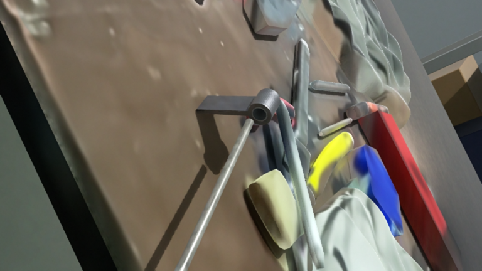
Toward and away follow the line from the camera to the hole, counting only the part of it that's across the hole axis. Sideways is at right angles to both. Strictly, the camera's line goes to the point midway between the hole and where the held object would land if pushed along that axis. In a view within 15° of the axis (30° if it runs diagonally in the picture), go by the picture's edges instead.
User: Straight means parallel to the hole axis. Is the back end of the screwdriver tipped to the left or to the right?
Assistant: right
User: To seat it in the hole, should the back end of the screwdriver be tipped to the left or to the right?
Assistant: left
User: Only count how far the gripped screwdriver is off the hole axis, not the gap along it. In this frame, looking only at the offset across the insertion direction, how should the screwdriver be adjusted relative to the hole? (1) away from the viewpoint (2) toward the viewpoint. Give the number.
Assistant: 2
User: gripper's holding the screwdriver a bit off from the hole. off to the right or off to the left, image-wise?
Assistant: to the left
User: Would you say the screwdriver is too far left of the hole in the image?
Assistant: Yes
